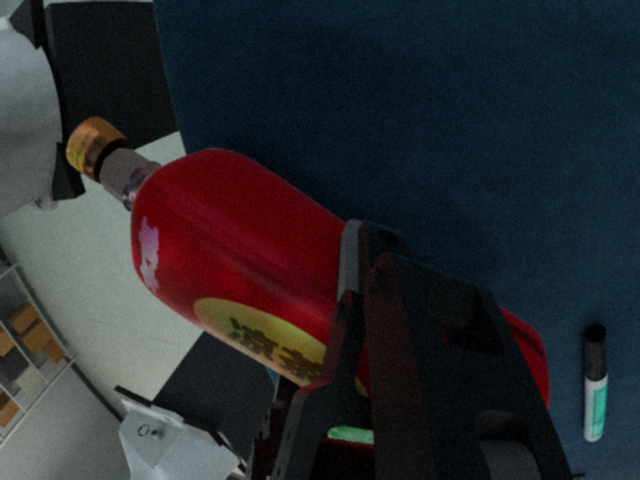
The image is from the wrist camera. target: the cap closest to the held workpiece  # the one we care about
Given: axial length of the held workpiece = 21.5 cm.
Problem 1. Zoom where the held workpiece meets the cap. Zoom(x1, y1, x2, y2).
zoom(70, 100, 280, 310)
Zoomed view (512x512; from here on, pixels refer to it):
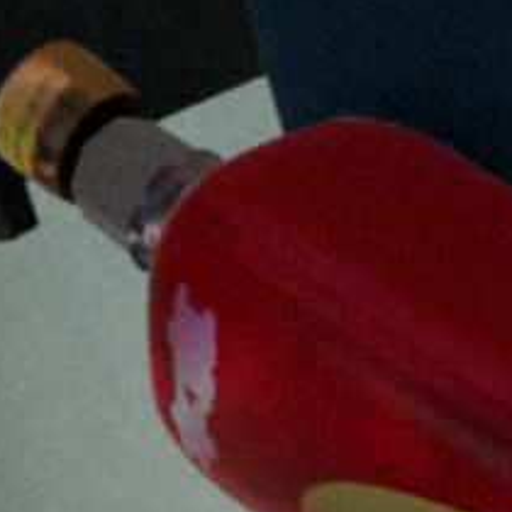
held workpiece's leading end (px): (116, 168)
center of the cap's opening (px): (103, 149)
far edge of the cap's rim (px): (127, 168)
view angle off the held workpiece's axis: 46°
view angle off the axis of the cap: 55°
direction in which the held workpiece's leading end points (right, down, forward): [-0.85, -0.51, 0.13]
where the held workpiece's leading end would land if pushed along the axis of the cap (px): (98, 154)
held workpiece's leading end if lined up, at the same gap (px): (121, 163)
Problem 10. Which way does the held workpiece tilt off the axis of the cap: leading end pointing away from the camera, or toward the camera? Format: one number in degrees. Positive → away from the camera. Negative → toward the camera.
+10
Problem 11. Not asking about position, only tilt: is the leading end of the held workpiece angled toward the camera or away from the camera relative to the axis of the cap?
away
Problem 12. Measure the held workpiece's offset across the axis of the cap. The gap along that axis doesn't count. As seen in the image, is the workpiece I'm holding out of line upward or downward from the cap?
downward
